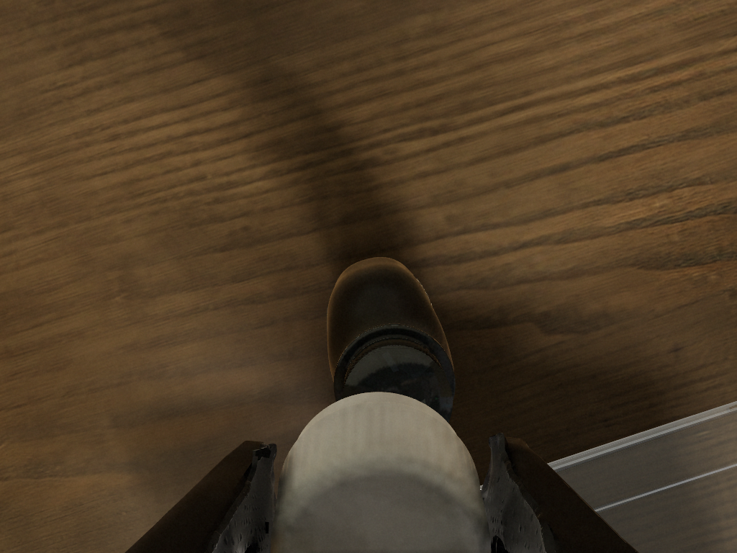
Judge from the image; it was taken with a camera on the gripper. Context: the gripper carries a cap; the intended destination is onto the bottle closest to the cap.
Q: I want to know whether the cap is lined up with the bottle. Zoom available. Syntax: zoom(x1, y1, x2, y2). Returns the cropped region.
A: zoom(240, 253, 540, 553)
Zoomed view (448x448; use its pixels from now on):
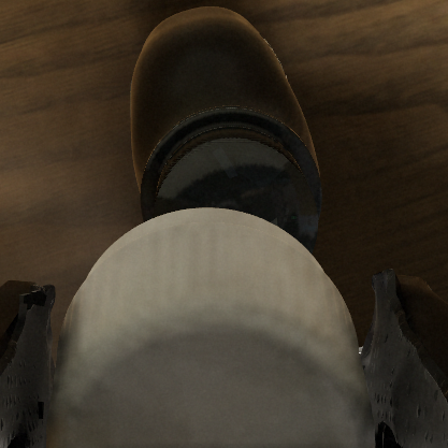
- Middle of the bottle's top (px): (235, 224)
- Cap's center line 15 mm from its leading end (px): (209, 413)
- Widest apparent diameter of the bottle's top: 167 px
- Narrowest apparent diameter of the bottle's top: 160 px
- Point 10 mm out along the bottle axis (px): (238, 245)
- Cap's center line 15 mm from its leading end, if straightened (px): (208, 393)
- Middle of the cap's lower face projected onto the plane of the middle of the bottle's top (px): (203, 238)
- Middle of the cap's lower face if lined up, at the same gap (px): (248, 311)
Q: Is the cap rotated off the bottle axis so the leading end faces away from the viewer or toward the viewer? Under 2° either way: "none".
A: Toward
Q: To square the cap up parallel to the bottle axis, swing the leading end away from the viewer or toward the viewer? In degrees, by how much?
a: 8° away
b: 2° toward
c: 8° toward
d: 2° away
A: a
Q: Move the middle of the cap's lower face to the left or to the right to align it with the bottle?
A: Right
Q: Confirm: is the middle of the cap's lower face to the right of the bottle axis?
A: No
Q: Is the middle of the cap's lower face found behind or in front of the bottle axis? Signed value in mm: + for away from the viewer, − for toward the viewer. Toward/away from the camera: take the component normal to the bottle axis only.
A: +2
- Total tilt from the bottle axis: 8°
